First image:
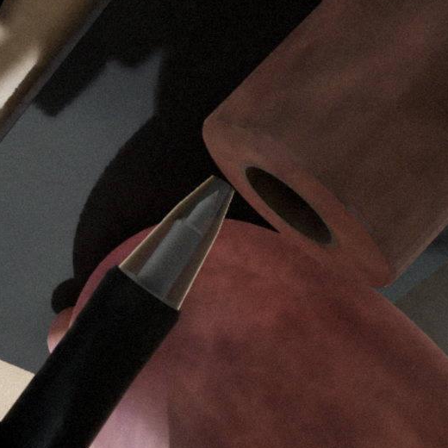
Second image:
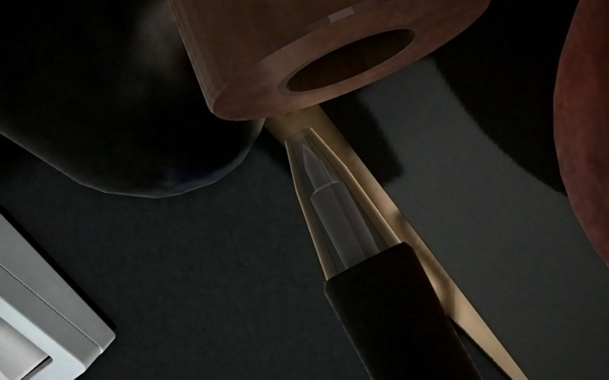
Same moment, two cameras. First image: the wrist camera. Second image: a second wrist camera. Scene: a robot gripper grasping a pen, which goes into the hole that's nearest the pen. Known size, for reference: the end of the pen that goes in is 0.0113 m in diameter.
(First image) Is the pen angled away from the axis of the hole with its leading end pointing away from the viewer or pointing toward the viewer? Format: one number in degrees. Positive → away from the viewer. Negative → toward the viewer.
-1
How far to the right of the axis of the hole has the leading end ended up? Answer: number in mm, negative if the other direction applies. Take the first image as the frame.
-8.3
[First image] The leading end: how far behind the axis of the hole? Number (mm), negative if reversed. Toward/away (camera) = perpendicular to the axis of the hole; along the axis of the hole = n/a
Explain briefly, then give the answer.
The first image: leading end at (223, 183), hole at (286, 205)
The second image: leading end at (298, 135), hole at (350, 62)
Let g be the gap along the axis, d the offset away from the first image's camera, and s the offset to the right in the first image
s ≈ -8.3 mm
In the first image it looks 3.3 mm out along the axis: 0.97 g + 0.26 d + 0.02 s = 3.3
In the second image it looks -9.0 mm across the axis (right is positive): 0.78 d + 0.63 s = -9.0
Solving: g = 4.9 mm, d = -4.8 mm
=> -4.8
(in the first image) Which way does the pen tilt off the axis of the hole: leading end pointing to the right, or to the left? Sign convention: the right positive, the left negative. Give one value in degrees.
-9
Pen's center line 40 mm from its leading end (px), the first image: (43, 434)
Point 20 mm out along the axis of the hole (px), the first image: (187, 308)
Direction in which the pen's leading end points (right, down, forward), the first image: [0.58, -0.81, 0.05]
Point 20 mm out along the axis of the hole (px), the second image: (416, 228)
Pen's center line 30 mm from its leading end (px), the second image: (418, 368)
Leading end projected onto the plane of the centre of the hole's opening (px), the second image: (283, 98)
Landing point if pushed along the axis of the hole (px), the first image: (248, 157)
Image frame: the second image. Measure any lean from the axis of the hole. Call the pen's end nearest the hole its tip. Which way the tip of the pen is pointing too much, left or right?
It points too much to the left.
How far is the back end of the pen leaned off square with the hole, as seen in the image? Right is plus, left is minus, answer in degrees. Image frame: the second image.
6°
